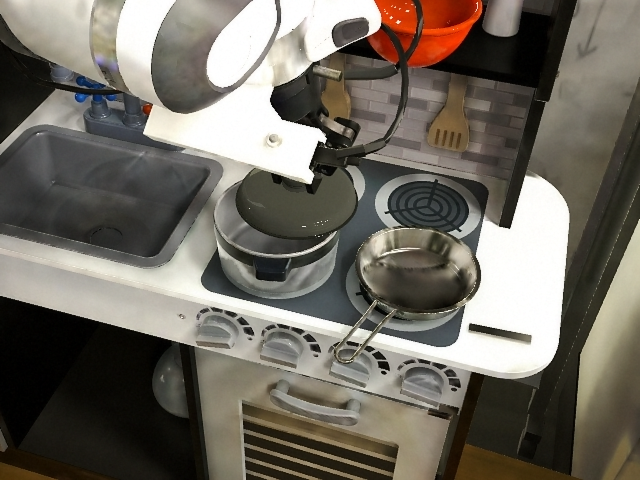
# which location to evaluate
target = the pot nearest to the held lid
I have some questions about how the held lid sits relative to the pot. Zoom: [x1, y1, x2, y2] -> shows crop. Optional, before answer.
[190, 60, 510, 380]
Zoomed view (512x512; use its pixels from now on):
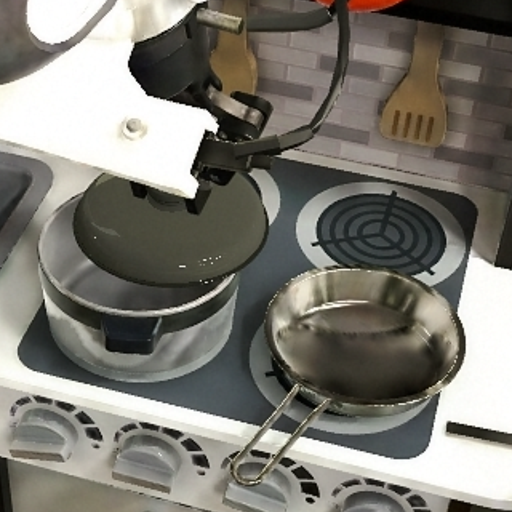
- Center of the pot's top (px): (140, 242)
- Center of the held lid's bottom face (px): (171, 224)
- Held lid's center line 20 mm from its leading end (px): (171, 198)
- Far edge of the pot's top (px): (142, 179)
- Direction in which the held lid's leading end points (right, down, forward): [-0.03, 0.74, 0.67]
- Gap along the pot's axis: 2 mm
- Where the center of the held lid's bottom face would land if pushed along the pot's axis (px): (171, 226)
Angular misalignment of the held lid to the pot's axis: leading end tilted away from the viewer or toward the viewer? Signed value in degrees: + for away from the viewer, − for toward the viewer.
-1
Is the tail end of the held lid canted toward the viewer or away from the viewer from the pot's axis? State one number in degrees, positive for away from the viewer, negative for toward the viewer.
1
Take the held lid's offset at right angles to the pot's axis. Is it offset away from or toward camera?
Away
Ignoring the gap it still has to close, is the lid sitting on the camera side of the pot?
No
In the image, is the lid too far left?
No
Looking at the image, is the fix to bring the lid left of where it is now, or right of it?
The fix is to bring it left.
